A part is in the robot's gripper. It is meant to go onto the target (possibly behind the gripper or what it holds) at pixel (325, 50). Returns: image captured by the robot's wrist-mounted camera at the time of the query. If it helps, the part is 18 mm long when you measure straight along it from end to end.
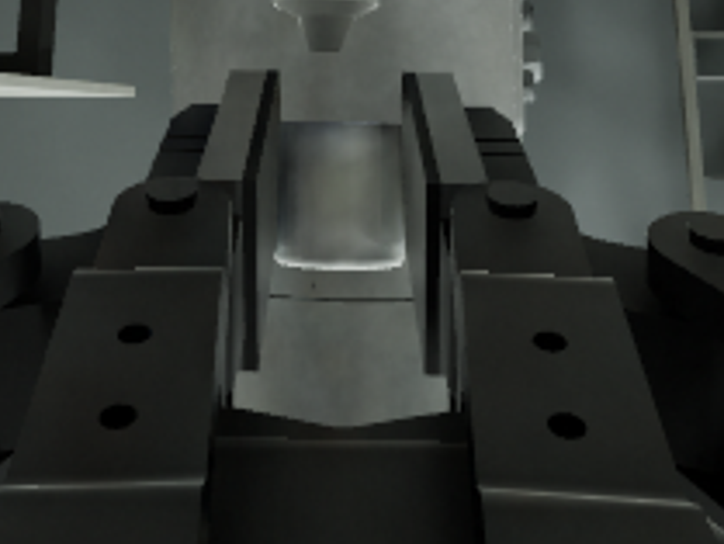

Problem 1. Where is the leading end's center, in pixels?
[340, 124]

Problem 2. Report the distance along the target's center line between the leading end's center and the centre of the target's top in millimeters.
9.9 mm

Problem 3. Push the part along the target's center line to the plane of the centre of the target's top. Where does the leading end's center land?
[340, 52]

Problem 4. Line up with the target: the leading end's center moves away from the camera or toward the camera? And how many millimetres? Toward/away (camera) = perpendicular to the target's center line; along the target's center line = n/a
Unclear from this view: probably between 17.0 mm toward and 11.0 mm away. A closer look or another angle would help.

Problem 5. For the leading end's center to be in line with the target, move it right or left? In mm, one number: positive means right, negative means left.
-2.1
